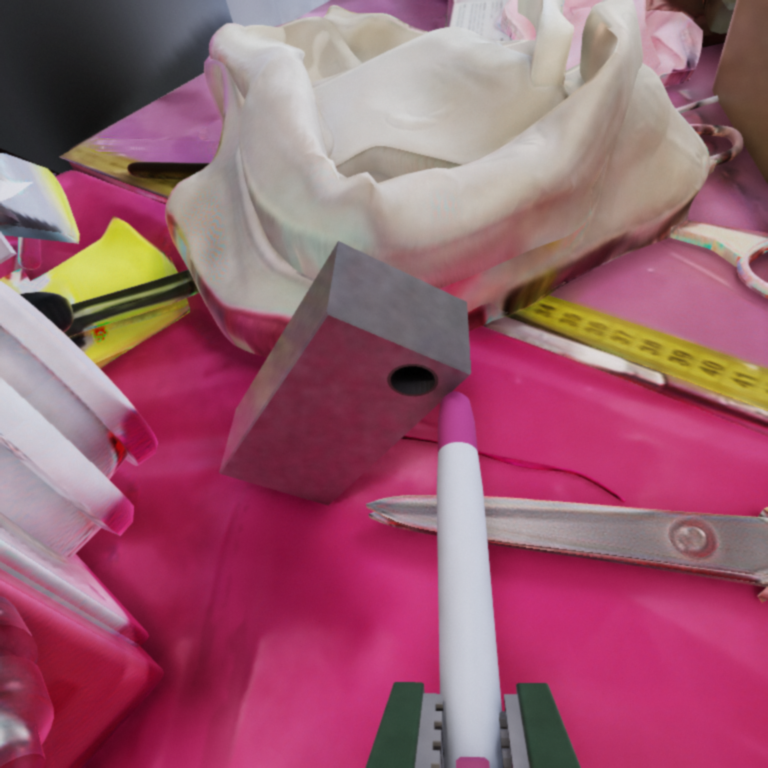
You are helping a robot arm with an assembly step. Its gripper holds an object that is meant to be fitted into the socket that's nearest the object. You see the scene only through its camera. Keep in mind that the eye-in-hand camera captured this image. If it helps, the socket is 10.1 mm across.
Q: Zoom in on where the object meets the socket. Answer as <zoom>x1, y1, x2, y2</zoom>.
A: <zoom>310, 300, 550, 540</zoom>
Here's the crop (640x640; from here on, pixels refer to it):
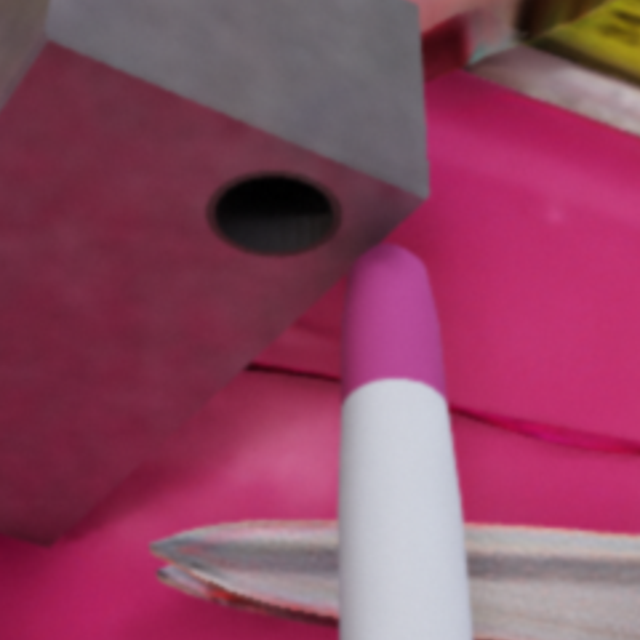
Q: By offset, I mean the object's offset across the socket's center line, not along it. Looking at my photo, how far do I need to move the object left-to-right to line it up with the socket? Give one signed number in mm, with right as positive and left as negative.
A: -10 mm
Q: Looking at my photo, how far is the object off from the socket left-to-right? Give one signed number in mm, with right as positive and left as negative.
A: +10 mm
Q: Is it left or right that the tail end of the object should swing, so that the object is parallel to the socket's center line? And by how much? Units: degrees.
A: 0 degrees
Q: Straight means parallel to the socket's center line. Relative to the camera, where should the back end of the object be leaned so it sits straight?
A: Away from the camera
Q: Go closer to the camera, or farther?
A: Closer.
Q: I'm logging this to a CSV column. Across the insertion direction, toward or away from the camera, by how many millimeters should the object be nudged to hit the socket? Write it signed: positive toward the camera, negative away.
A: 5
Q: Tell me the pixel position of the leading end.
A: (386, 259)
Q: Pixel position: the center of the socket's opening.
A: (273, 215)
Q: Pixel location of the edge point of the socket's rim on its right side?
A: (333, 214)
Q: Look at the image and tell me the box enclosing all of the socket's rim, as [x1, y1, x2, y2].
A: [214, 176, 333, 252]
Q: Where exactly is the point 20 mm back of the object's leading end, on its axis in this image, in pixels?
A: (395, 443)
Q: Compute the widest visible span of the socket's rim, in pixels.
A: 119
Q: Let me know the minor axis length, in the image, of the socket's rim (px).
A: 75
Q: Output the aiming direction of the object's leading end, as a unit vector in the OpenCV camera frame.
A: [0.05, -0.70, 0.72]
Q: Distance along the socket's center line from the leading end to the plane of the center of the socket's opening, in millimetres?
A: 1 mm
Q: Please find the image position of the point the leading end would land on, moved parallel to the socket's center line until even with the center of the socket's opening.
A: (386, 250)
